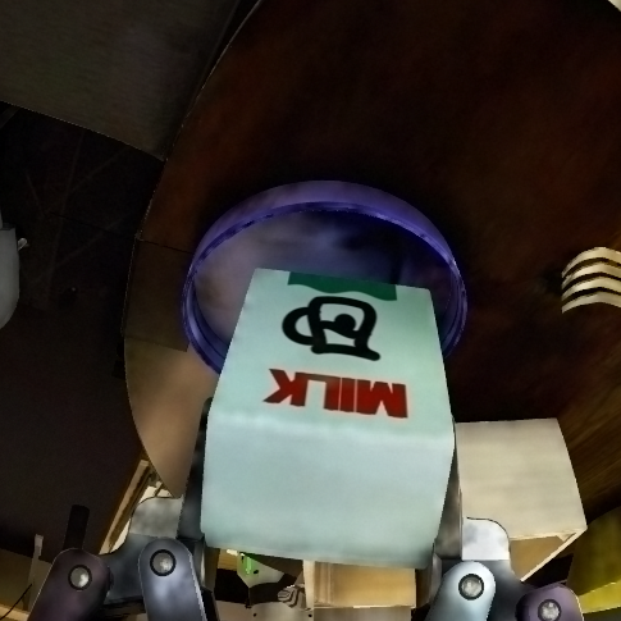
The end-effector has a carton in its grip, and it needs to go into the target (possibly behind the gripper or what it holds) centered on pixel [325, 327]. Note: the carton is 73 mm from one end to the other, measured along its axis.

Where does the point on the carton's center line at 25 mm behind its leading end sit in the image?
(331, 401)
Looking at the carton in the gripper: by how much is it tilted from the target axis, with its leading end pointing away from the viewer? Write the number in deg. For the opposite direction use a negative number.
7.8
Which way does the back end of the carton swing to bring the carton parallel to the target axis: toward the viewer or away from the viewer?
away
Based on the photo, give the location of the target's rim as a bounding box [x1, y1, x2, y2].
[186, 210, 461, 405]
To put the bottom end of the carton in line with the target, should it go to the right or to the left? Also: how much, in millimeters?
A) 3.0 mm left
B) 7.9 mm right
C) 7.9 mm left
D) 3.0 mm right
A
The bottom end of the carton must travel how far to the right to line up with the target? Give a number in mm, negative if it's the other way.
-3.0
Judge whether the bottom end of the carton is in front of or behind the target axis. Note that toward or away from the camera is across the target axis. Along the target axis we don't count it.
in front
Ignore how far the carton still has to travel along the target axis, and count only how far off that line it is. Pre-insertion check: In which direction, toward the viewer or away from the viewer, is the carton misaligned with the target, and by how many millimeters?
Toward the viewer, 2.2 mm
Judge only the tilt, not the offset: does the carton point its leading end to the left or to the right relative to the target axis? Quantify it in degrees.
3.8° right
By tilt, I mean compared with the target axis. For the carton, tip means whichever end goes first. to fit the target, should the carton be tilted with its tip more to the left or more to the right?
left
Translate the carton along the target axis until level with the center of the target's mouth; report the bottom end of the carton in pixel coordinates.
(334, 322)
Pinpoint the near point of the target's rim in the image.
(319, 208)
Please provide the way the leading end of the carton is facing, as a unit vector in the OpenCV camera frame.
[0.08, -0.65, 0.75]
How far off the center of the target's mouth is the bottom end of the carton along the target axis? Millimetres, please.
8.7 mm
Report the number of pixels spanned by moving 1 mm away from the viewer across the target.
2.1
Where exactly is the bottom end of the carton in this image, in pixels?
(335, 342)
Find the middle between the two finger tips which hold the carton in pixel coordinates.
(329, 411)
